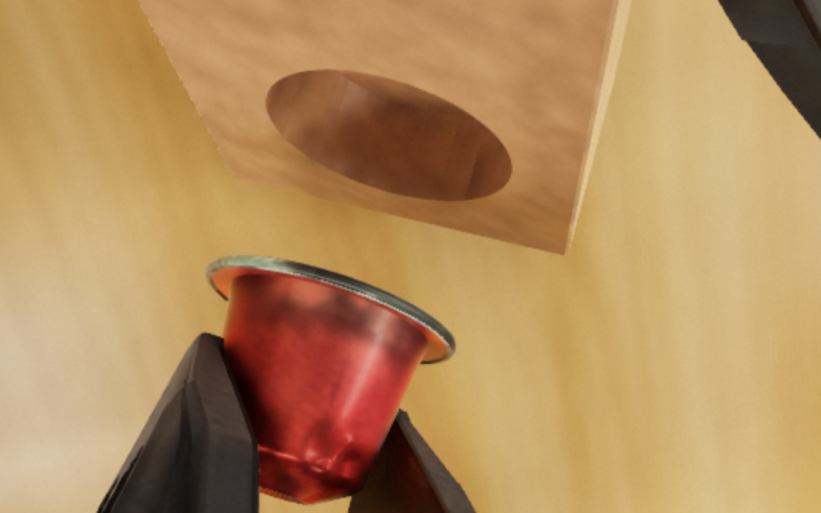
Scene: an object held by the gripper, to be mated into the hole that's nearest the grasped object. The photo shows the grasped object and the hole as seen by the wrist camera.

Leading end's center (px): [332, 308]
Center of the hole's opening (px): [387, 141]
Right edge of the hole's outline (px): [508, 181]
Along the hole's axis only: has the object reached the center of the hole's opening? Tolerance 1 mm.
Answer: No
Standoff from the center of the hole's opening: 28.7 mm
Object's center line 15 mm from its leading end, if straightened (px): [301, 407]
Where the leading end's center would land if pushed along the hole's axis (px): [388, 129]
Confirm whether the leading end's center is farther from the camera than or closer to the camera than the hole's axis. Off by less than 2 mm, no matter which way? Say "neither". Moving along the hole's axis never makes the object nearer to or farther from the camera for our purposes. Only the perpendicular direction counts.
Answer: Closer
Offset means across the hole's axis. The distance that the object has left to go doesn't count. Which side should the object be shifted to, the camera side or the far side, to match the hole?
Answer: The far side, 4.1 mm.
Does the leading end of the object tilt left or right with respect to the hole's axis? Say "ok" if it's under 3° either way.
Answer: ok
